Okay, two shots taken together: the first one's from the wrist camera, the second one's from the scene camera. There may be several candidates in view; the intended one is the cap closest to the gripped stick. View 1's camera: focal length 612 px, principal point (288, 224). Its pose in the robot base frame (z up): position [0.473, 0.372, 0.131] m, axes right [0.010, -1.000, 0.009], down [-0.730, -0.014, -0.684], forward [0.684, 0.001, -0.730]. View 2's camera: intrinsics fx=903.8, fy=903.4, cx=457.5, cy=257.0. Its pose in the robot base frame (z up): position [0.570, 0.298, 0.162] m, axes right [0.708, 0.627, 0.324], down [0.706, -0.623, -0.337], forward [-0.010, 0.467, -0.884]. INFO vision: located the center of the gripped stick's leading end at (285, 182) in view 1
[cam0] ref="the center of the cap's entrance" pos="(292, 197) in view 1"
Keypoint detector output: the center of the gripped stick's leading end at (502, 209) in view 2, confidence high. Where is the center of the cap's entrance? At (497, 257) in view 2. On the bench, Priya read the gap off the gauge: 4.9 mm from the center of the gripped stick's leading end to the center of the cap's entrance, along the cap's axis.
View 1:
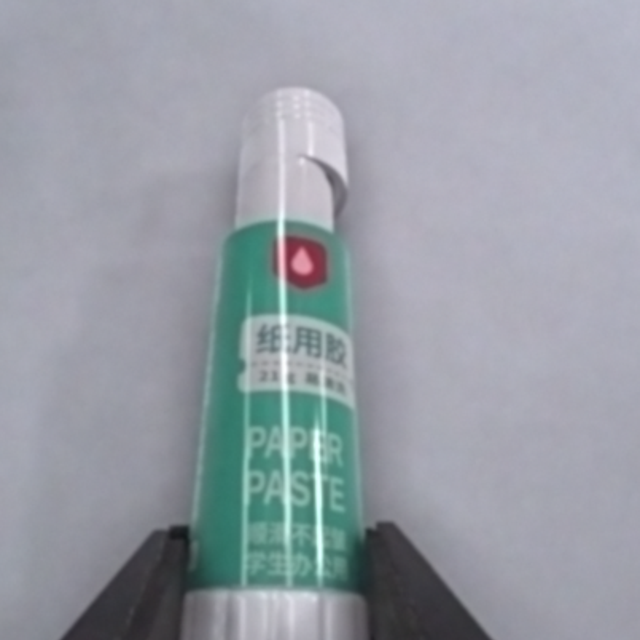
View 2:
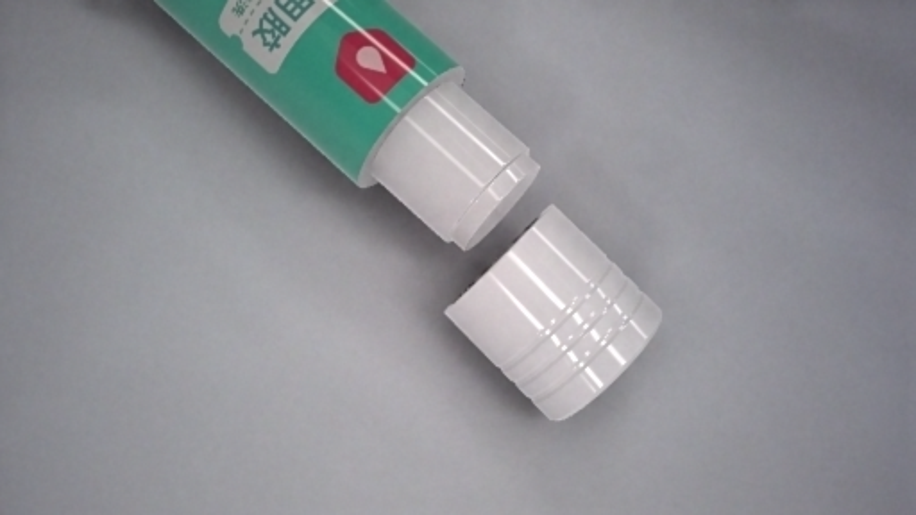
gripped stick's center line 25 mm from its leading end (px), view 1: (282, 284)
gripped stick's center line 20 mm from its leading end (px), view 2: (409, 126)
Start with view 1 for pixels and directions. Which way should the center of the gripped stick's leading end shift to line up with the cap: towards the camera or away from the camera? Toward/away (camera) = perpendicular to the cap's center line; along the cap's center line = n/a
away
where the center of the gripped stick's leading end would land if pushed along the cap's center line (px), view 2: (525, 231)
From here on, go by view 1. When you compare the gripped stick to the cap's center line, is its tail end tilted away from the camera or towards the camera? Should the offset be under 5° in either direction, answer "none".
away
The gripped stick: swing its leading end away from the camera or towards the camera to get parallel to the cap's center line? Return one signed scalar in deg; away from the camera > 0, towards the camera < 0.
6
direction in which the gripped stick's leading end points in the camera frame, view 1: [0.02, -0.80, 0.60]
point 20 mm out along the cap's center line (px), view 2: (411, 171)
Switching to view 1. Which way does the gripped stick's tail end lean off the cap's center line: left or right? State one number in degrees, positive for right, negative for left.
0
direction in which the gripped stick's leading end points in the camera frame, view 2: [0.74, 0.67, -0.11]
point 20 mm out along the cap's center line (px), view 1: (292, 265)
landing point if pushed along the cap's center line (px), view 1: (285, 167)
